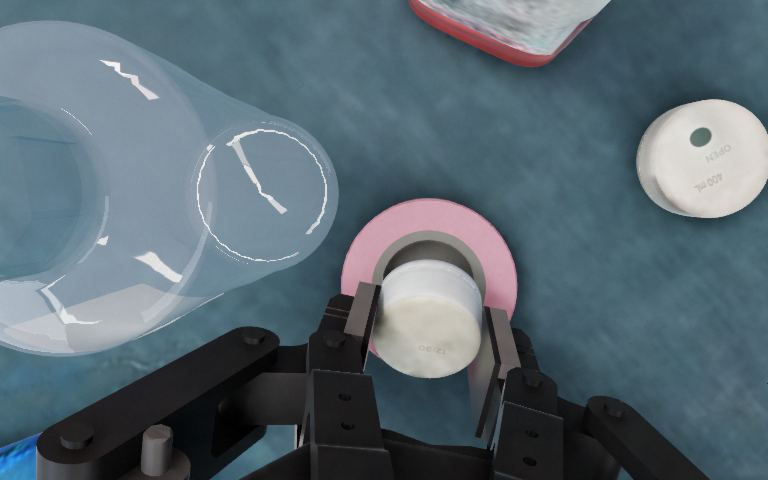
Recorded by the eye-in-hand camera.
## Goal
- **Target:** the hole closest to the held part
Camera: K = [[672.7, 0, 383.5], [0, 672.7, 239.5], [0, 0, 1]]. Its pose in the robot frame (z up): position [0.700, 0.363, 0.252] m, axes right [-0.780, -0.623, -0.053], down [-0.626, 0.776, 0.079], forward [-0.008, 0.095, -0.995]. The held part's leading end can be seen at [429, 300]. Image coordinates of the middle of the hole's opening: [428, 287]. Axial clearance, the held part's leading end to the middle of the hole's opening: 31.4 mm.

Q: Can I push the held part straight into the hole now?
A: No. Tilt the held part's tail end 4° to the right and 29° toward the top of the picture, pivoting on its leading end. Then guide it straight in.

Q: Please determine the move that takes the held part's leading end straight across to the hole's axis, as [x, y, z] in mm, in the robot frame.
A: [-0.4, 0.3, 0.0]

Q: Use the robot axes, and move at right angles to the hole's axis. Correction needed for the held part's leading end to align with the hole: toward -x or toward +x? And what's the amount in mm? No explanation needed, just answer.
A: 0 mm

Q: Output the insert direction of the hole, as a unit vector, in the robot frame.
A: [0.00, 0.00, -1.00]
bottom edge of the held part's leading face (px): [430, 339]
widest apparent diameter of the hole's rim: 95 px
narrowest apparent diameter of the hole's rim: 93 px
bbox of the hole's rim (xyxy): [381, 240, 475, 333]
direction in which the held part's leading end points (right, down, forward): [0.11, -0.55, 0.83]
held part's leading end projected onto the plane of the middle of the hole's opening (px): [428, 285]
